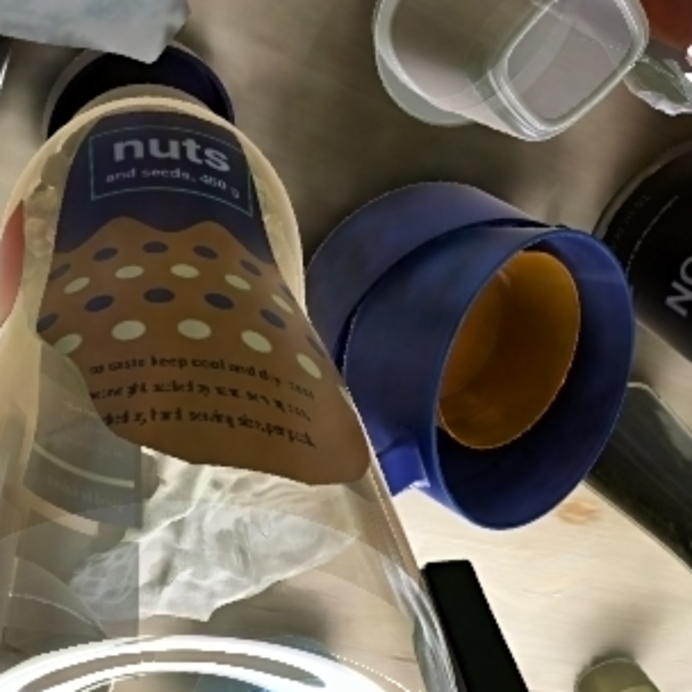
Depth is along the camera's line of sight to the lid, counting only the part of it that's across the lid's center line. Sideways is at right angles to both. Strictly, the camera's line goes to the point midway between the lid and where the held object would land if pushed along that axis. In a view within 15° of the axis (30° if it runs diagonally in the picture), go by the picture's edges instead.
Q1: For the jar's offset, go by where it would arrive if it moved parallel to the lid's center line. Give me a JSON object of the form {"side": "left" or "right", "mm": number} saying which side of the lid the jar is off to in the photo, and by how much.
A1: {"side": "left", "mm": 5}
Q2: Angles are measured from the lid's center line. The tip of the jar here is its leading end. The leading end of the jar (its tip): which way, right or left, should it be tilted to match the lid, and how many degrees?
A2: Left, 10°
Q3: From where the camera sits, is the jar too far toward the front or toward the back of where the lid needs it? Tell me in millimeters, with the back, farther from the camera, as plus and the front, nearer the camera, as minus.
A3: +6 mm
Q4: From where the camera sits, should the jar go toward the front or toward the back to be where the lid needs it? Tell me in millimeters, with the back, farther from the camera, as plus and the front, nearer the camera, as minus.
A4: -6 mm
